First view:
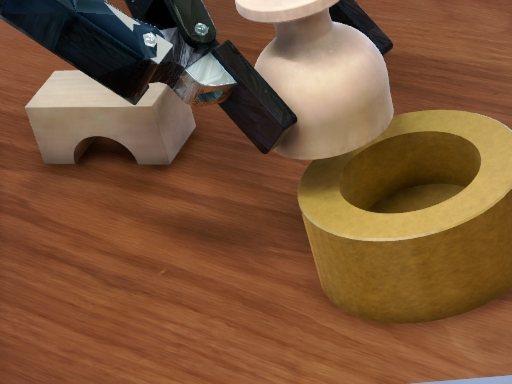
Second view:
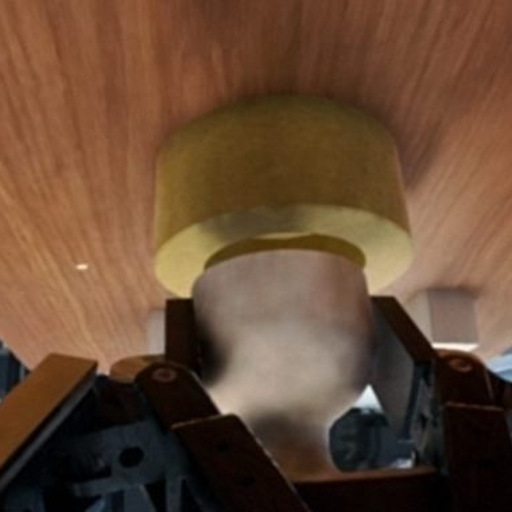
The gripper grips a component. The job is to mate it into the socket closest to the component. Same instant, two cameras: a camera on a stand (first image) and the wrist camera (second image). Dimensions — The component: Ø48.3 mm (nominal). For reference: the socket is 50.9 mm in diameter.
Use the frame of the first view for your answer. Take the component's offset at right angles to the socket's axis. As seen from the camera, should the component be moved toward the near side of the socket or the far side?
near
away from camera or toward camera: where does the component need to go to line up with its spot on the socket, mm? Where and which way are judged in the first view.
toward camera, 15.3 mm
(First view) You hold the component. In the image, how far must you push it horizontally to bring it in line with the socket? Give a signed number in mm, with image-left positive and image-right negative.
-23.2 mm
